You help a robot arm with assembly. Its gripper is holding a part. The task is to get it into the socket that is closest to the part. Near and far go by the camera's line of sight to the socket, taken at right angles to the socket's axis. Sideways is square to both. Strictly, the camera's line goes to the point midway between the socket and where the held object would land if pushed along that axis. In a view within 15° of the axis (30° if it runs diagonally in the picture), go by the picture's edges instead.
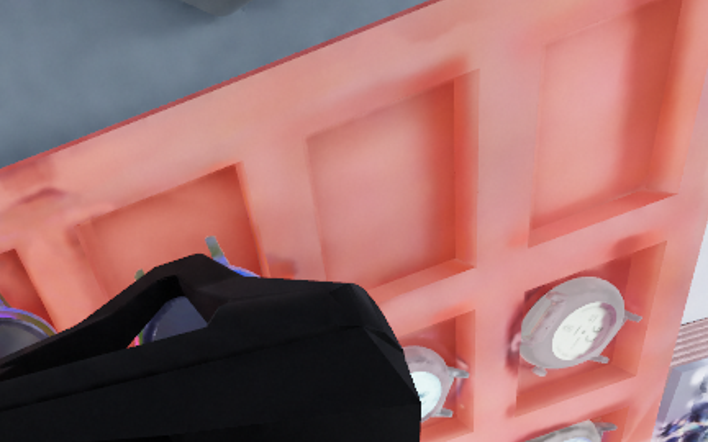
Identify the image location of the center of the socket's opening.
(187, 287)
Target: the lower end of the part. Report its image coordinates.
(209, 325)
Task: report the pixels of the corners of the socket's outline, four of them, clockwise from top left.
(70, 226), (243, 159), (285, 337), (143, 389)
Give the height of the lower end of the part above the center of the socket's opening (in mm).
32 mm
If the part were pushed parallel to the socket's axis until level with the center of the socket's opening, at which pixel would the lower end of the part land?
(190, 287)
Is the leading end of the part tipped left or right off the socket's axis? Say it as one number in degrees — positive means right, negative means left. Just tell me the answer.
7
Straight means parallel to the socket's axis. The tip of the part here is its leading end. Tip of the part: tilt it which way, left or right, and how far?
7° to the left
